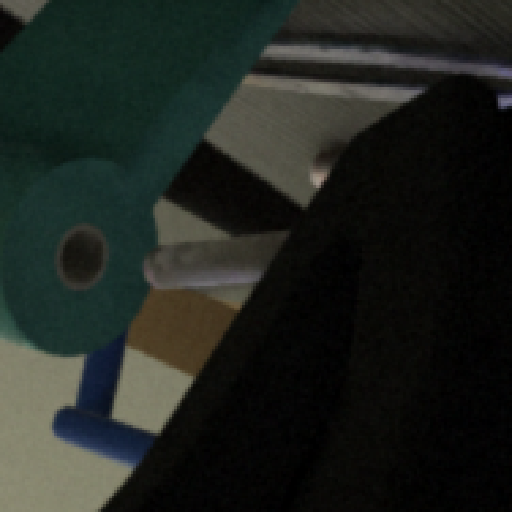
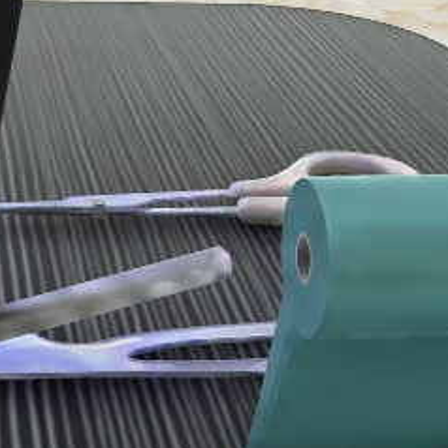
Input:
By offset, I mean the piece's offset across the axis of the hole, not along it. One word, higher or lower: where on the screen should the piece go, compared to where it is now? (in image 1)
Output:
lower

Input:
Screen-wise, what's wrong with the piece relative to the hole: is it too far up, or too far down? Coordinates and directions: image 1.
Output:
It's too far up on the screen.

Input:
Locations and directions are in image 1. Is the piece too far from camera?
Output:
Yes

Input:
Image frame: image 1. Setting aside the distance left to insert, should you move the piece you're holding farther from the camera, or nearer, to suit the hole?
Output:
Nearer

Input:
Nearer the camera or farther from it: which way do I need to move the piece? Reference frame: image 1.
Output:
Nearer the camera.

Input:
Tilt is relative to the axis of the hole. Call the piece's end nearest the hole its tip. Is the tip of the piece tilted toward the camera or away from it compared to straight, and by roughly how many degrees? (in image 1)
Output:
Away from the camera, 18°

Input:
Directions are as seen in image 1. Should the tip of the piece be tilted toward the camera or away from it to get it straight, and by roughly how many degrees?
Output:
Toward the camera, 18°

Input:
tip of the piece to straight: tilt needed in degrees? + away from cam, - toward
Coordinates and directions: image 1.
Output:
-18°

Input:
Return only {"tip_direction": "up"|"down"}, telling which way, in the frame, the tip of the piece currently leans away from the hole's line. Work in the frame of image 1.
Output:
{"tip_direction": "down"}

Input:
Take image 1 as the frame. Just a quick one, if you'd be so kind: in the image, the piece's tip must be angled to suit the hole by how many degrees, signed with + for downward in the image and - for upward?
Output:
-8°

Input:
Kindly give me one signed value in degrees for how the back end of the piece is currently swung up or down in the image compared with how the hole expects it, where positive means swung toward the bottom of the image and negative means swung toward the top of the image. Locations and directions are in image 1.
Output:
-8°
